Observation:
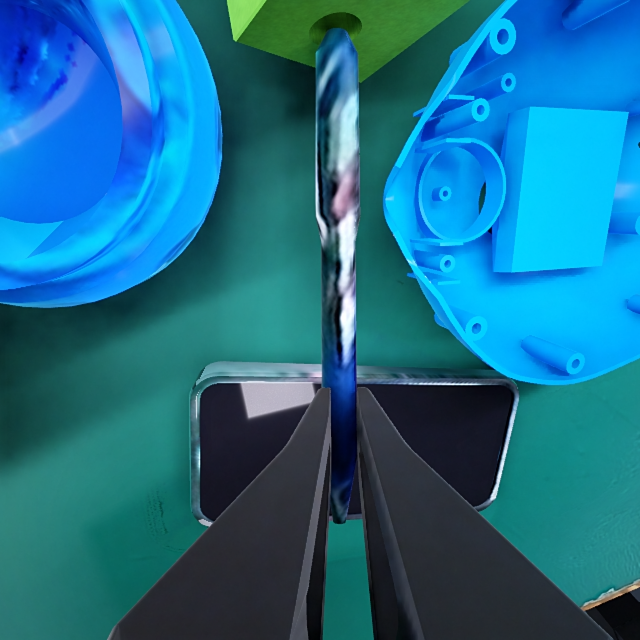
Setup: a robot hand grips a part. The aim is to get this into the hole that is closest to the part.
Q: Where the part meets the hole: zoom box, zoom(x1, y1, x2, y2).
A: zoom(180, 0, 430, 250)
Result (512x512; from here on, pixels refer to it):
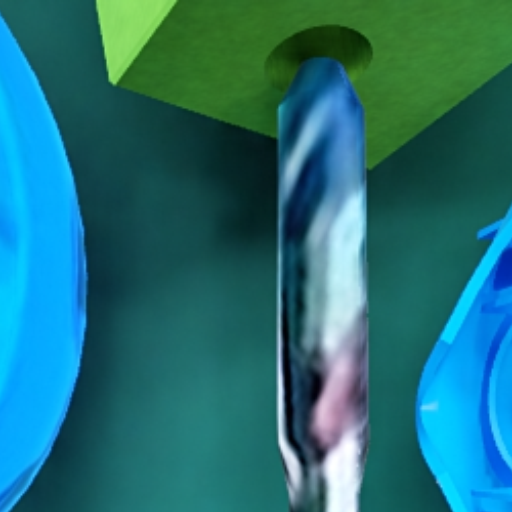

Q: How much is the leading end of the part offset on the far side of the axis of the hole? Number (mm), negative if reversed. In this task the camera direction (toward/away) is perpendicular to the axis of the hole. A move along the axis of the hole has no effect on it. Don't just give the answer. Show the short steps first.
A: Leading end at [321, 68], hole at [318, 63]
Gap along the axis ≈ 1.9 mm
Pushed straight in, it lands at [319, 53]
Its miss has a component of 9.3 px nearer to the camera
Scale that way ≈ 4.9 px/mm
Offset = 9.3 / 4.9 = 1.9 mm
Final answer: -1.9

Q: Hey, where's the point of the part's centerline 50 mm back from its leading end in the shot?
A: [323, 438]

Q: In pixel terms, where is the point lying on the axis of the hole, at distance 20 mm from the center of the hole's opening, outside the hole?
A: [340, 209]

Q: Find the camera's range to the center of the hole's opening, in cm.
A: 13.7 cm

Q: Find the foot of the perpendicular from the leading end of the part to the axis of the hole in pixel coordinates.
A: [320, 77]

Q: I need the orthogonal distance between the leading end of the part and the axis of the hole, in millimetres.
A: 1.9 mm
